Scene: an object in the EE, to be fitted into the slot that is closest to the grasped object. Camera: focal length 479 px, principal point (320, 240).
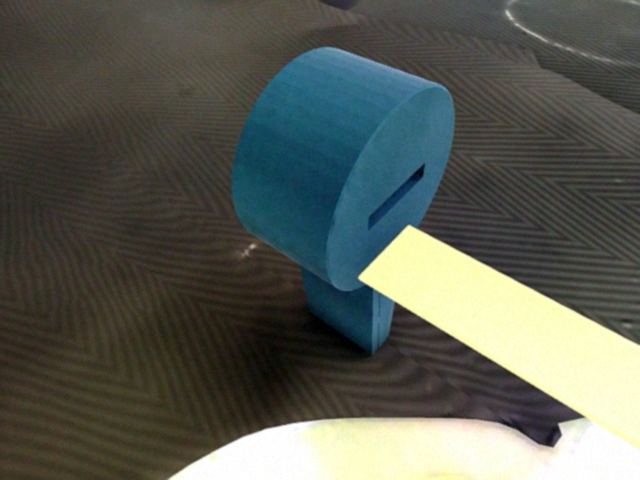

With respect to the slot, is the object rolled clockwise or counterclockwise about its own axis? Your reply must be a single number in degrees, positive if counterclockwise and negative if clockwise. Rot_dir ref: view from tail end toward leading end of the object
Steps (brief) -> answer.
Across its leading end, its midline runs from (358, 277) to (407, 226)
Matched to the slot, that would run from (357, 280) to (408, 222)
So it's rolled about 6° clockwise
Final answer: -6

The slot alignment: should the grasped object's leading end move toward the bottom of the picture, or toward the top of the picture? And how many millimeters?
15.1 mm up

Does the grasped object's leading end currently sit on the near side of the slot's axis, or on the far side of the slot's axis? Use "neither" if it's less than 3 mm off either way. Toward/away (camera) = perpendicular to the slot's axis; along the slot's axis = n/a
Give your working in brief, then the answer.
Leading end at (384, 250), slot at (397, 195)
Gap along the axis ≈ 7.8 mm
Pushed straight in, it lands at (360, 237)
Its miss has a component of 12.9 px to the near side
Scale that way ≈ 1.33 px/mm
Offset = 12.9 / 1.33 = 9.7 mm
Final answer: near side

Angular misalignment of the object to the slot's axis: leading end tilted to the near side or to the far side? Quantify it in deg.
3° to the near side

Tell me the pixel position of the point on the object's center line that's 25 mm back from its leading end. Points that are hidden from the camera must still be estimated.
(469, 298)

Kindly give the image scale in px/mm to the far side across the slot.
1.3

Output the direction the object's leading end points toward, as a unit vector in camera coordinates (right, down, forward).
[-0.79, -0.47, 0.40]

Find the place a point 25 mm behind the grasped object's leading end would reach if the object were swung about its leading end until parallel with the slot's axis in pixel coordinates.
(469, 297)
